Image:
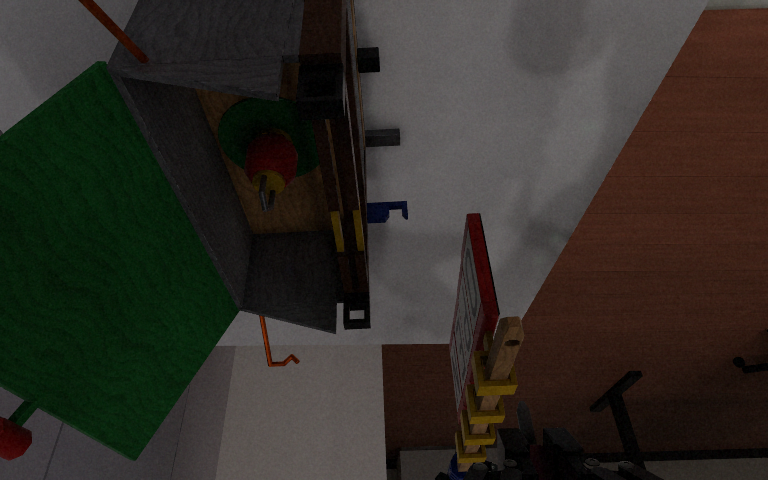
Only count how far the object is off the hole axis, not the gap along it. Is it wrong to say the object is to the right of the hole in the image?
Yes
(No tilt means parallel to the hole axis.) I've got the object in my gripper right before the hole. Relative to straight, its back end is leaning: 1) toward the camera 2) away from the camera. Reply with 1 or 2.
1
